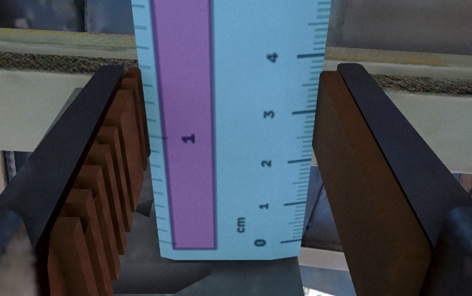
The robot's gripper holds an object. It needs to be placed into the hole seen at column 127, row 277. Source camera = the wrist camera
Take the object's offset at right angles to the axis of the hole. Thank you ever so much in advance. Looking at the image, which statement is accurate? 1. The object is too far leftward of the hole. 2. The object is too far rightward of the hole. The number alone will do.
2
